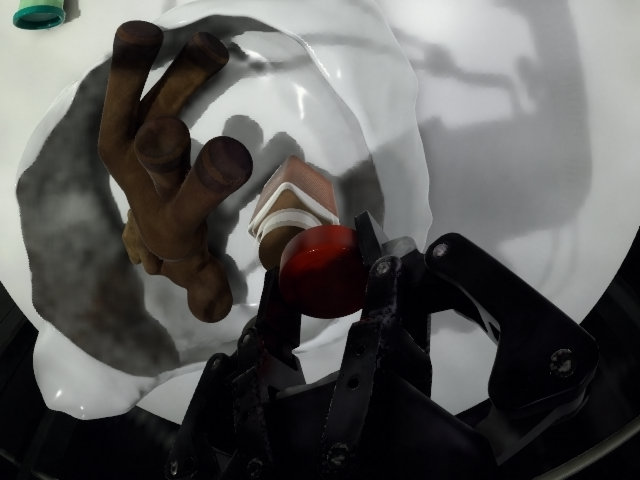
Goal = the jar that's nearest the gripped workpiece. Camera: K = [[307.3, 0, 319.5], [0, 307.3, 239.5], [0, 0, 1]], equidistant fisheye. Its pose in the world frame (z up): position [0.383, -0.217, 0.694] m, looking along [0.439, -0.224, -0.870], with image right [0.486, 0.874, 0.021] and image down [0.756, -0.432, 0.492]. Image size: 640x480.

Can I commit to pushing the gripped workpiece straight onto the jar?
Not yet. Tilt the gripped workpiece's rear end 6° towards the camera, pivoting on its leading end. Move the gripped workpiece 19 mm left and 4 mm away from the camera. Then guide it straight on.
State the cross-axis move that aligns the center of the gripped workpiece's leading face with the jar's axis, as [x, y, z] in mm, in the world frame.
[-6.4, -18.0, 0.0]
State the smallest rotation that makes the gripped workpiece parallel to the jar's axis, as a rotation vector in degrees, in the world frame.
[-3, -5, 0]
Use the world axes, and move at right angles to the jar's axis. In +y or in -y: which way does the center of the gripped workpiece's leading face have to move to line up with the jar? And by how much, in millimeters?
-y, 18 mm
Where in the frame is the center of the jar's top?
(289, 254)
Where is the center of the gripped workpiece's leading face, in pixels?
(328, 264)
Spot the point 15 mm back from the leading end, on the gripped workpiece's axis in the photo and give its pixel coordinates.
(329, 287)
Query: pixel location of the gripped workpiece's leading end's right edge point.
(375, 265)
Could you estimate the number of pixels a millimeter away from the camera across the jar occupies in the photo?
1.7
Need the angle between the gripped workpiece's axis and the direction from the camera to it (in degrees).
40°
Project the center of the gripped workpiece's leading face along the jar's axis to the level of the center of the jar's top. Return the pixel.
(327, 248)
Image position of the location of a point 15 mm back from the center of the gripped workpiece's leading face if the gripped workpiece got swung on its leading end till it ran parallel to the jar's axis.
(329, 284)
